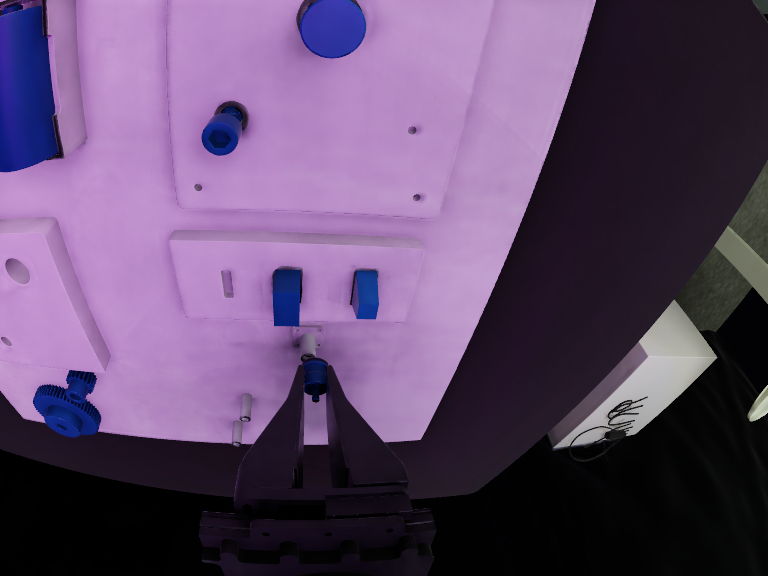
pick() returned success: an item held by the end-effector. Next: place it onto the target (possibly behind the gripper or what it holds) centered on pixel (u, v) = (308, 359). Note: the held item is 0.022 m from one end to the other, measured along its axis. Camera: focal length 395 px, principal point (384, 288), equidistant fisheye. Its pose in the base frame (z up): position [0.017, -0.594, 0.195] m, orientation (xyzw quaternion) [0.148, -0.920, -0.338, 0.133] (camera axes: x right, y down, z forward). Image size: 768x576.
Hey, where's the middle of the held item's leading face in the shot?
(315, 365)

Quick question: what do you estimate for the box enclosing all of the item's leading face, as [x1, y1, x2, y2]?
[301, 356, 328, 373]

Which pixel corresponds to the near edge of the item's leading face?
(314, 356)

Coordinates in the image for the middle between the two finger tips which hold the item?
(316, 374)

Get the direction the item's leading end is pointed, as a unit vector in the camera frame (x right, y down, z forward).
[-0.13, -0.66, 0.74]

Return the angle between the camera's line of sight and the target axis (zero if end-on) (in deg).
51.6

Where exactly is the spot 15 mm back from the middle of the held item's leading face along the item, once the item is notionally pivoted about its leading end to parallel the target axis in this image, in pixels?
(316, 389)

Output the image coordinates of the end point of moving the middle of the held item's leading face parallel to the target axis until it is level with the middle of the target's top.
(314, 352)

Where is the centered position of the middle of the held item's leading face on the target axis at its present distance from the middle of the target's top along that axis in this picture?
(308, 371)

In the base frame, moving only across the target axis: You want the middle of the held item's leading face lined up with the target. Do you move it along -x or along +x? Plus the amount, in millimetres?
2 mm +x

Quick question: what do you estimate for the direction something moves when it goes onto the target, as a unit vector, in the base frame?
[0.00, 0.00, -1.00]

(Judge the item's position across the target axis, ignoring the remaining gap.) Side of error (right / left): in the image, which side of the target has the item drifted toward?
Right

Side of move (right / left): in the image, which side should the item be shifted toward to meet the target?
Left

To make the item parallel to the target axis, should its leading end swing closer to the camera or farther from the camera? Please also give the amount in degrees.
0.0 deg

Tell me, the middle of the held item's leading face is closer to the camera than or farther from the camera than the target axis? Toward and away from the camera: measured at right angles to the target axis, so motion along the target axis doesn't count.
closer

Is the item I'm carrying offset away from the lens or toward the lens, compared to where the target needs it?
It's offset toward the lens.

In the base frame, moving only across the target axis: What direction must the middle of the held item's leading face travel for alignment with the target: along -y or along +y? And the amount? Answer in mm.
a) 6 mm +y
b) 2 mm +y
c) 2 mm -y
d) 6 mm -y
a

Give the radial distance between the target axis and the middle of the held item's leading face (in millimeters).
6
